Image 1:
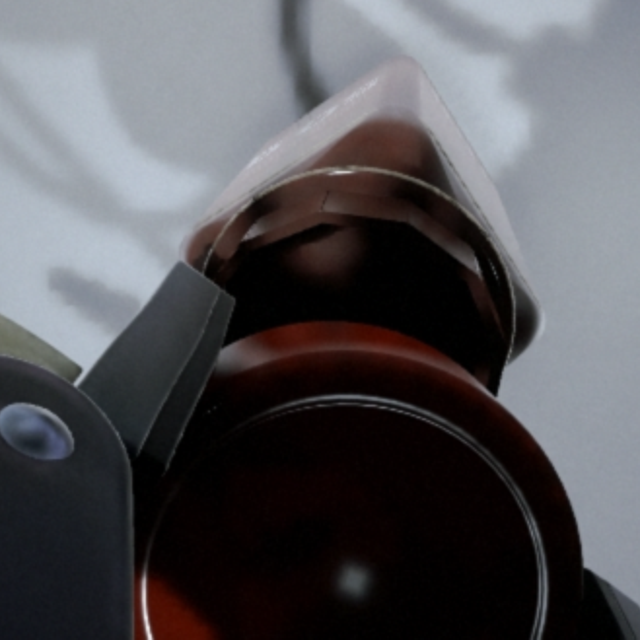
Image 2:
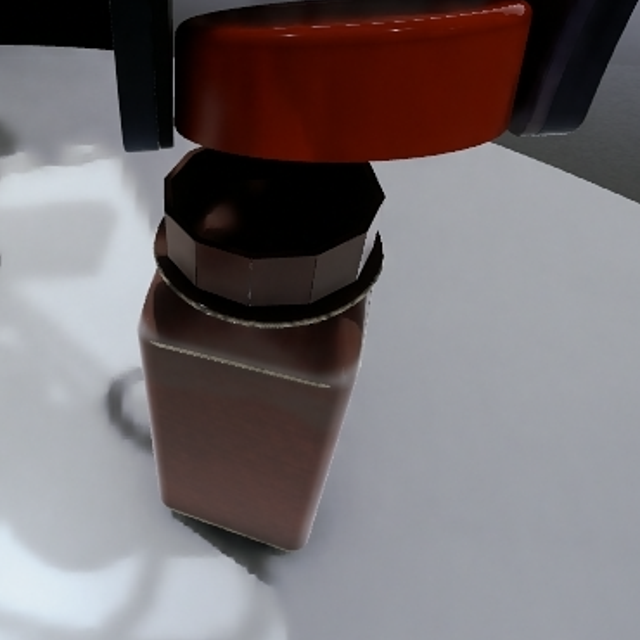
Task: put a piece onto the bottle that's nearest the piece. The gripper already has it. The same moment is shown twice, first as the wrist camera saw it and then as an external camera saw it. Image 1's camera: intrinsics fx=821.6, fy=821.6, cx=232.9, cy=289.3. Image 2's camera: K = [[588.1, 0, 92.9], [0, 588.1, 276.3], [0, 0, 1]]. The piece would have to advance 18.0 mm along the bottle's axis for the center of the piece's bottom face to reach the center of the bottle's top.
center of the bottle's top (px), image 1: (342, 363)
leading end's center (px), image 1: (325, 526)
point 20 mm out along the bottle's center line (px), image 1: (326, 451)
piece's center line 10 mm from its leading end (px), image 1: (336, 569)
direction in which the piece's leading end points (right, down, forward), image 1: [0.01, -0.12, 0.99]
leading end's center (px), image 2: (327, 118)
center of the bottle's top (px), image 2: (268, 186)
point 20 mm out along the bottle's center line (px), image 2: (276, 81)
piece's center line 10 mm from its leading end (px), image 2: (333, 44)
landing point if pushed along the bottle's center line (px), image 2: (312, 214)
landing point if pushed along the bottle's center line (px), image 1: (339, 438)
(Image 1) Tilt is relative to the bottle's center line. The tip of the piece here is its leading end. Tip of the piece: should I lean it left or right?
Right.
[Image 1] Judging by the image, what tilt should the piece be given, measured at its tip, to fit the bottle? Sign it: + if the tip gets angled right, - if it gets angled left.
9°
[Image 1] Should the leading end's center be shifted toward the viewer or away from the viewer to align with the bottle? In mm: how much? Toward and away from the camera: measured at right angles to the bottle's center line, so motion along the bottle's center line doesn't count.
toward, 10 mm
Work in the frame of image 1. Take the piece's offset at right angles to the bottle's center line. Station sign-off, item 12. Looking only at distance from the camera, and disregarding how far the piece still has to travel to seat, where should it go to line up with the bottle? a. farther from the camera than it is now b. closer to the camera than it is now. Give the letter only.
b
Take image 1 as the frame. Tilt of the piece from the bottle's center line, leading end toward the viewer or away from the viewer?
away
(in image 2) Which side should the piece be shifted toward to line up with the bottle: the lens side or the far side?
the far side
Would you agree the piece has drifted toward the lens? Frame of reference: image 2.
Yes
